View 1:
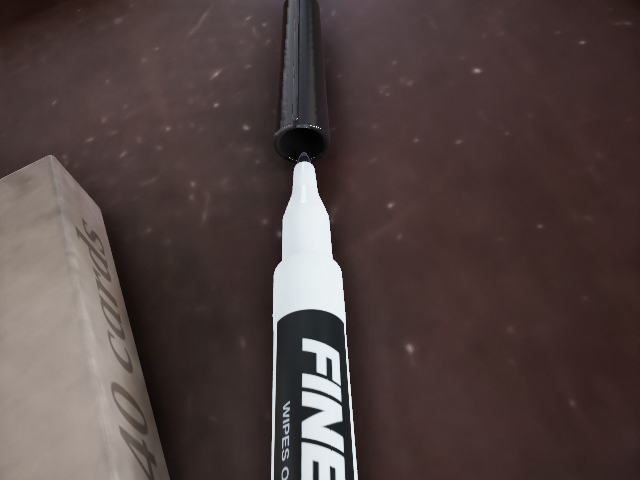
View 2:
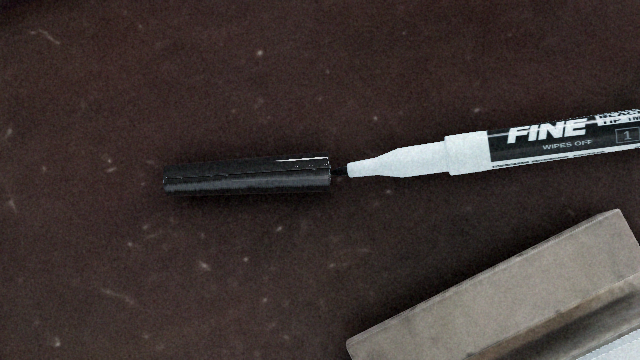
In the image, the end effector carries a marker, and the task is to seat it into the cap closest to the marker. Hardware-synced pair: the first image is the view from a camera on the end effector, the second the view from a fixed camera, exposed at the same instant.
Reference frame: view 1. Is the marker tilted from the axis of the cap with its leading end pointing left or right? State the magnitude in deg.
left, 1°

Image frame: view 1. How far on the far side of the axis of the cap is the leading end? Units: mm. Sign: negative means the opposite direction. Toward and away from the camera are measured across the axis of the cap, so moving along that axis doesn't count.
+2.2

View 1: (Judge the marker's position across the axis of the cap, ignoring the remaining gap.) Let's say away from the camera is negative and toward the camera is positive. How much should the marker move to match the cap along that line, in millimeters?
+2.2 mm

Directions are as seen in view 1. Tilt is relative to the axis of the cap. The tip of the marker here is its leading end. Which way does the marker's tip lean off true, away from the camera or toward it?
Away

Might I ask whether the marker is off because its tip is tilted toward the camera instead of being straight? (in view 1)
No
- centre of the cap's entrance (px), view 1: (301, 145)
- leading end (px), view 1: (303, 153)
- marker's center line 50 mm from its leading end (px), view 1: (311, 363)
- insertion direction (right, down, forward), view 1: [-0.02, -0.82, 0.58]
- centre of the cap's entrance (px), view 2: (329, 171)
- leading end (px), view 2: (330, 173)
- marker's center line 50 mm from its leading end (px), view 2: (508, 146)
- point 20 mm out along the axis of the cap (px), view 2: (400, 167)
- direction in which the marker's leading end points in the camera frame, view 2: [-0.97, 0.14, 0.18]
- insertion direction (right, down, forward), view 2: [-1.00, 0.06, 0.02]
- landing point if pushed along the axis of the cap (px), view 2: (329, 173)
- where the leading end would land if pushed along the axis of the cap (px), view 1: (303, 153)

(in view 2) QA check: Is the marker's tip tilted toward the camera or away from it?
The tip is tilted 9° away from the camera.

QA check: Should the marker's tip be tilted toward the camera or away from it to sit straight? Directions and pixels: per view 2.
The tip should be tilted 9° toward the camera.

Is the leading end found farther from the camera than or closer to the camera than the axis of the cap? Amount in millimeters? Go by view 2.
farther, 2.2 mm
